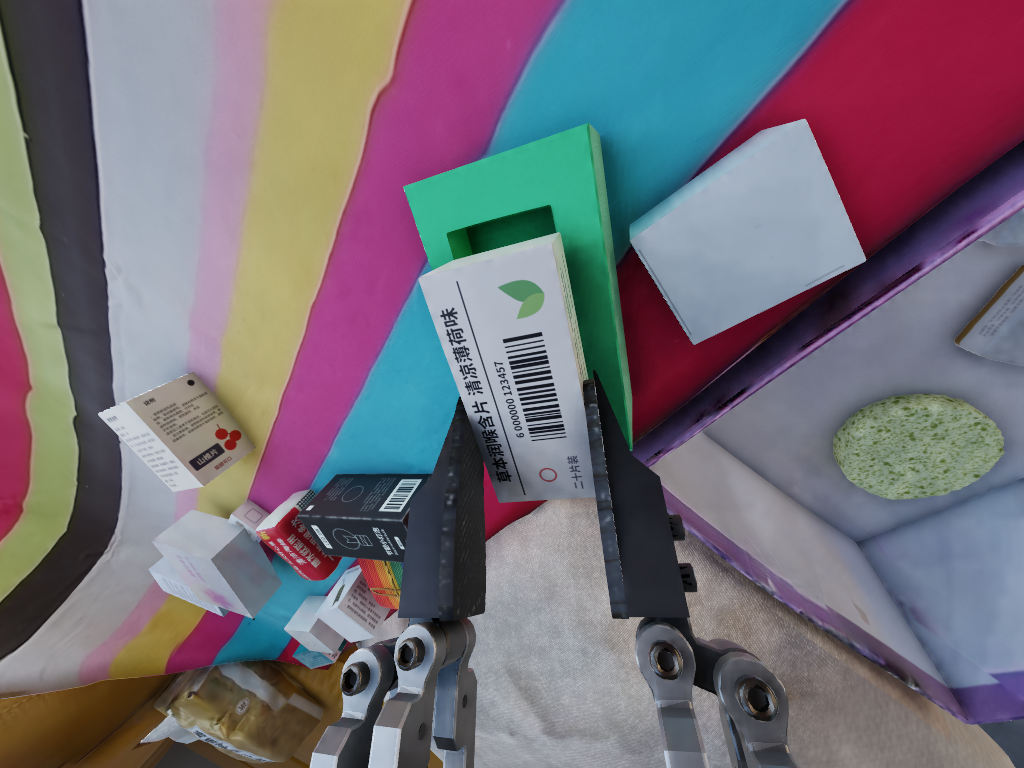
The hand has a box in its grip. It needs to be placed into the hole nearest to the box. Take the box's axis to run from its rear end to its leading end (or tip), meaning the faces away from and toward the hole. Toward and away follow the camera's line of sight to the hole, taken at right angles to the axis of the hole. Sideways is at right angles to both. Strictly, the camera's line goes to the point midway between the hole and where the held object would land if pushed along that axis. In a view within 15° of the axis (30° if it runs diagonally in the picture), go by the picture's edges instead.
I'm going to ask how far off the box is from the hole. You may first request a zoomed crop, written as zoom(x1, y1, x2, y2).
zoom(260, 20, 700, 460)
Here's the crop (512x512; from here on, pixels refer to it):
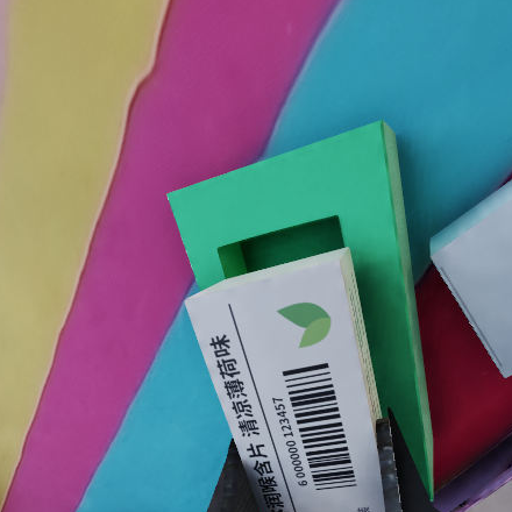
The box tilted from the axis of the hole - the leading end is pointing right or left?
left
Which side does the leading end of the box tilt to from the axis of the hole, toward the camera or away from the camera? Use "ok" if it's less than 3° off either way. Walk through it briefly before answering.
If it were straight, the box would be seen about 29° from end-on
It's seen about 25° from end-on
Its rear end leans 29 - 25 = 4° toward the camera, so its leading end points away from the camera
Answer: away
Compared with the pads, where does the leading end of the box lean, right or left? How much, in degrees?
right, 2°
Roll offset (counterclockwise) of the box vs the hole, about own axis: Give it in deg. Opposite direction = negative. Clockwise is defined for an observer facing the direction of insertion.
1
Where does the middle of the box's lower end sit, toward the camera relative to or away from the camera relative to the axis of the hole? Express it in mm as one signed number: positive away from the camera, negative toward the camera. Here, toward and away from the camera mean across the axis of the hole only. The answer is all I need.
3.3
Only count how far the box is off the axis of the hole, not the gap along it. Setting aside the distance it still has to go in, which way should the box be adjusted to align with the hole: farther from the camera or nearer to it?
Nearer
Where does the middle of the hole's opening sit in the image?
(307, 366)
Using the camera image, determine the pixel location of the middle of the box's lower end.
(317, 396)
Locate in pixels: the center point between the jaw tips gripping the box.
(312, 422)
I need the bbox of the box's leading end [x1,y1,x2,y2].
[223, 245, 397, 504]
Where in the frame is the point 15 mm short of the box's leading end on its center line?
(310, 419)
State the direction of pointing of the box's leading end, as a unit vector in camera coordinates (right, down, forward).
[0.19, -0.46, 0.87]
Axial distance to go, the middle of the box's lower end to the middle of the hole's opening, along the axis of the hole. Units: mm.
6.5 mm
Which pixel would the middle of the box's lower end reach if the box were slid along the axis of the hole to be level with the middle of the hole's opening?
(322, 386)
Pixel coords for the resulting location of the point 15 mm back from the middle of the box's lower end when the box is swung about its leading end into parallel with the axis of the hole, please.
(304, 421)
